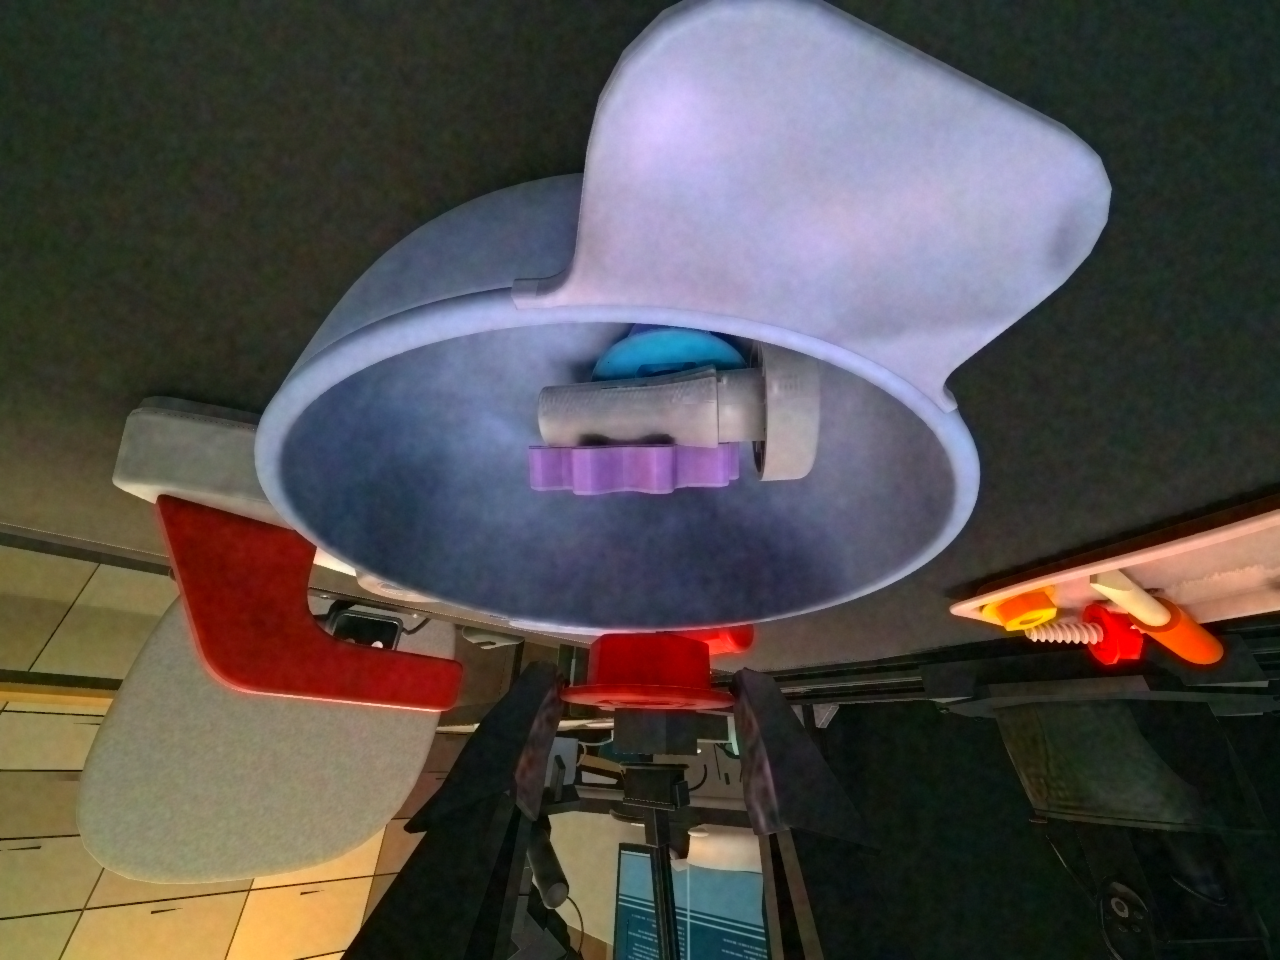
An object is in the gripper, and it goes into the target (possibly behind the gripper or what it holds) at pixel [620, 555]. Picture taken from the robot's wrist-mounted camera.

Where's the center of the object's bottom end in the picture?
x=648, y=643

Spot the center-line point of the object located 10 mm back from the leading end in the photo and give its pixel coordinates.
x=647, y=692

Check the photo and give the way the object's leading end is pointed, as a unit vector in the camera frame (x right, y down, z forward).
[0.03, -0.87, 0.49]

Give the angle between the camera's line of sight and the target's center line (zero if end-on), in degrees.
68.5

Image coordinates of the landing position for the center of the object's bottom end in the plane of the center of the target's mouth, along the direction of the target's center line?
x=649, y=591

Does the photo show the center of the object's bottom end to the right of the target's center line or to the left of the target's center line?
Right

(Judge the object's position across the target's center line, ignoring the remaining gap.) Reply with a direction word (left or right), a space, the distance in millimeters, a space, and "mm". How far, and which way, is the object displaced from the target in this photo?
right 6.4 mm

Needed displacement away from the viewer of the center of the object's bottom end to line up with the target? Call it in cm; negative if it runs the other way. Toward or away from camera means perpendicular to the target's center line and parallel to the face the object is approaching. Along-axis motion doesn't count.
-2.21

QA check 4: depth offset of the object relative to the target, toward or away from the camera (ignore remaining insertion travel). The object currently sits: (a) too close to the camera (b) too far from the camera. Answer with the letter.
b

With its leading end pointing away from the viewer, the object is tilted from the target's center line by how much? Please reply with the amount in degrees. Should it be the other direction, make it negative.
-1.4
